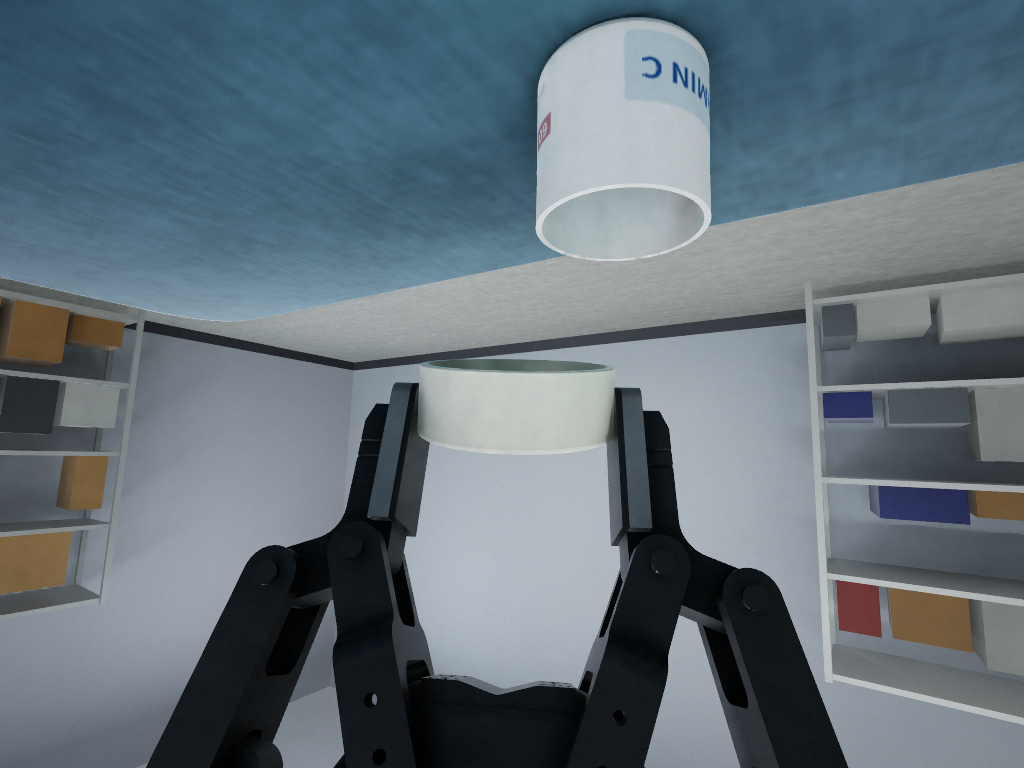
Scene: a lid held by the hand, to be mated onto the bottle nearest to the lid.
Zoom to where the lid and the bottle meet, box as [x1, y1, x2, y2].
[250, 0, 850, 600]
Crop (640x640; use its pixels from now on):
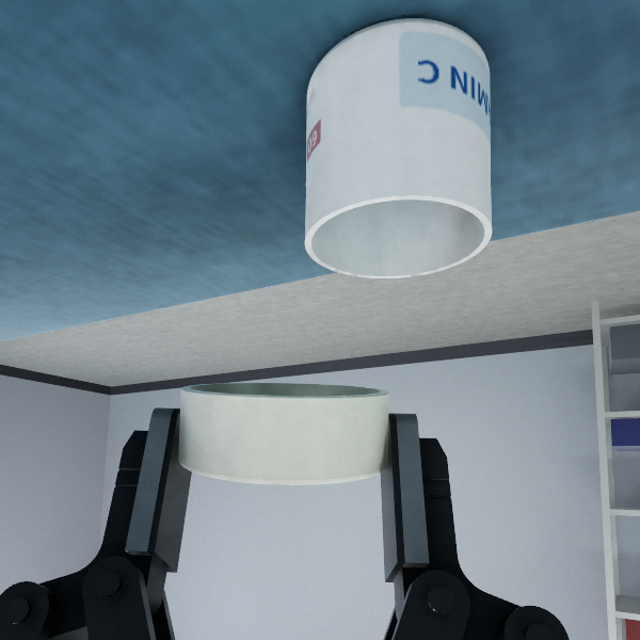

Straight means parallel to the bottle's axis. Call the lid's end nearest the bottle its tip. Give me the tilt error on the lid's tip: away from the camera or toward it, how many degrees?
Toward the camera, 13.8°

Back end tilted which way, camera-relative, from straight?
Away from the camera.

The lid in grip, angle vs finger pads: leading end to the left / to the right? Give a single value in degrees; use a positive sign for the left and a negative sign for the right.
-0.2

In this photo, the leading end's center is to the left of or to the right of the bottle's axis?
Left

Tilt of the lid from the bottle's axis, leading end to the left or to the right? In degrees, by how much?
Right, 0.8 degrees

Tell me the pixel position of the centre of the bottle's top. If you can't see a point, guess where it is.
(395, 244)

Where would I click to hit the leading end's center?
(285, 388)

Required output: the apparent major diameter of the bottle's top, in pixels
188 px

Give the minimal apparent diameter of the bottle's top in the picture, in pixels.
82 px

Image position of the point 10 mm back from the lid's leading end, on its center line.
(284, 426)

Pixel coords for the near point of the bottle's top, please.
(406, 195)

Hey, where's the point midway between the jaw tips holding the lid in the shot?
(284, 437)

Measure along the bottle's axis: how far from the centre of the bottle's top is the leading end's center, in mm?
40.2 mm

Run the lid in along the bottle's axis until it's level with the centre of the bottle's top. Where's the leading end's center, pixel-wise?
(289, 241)
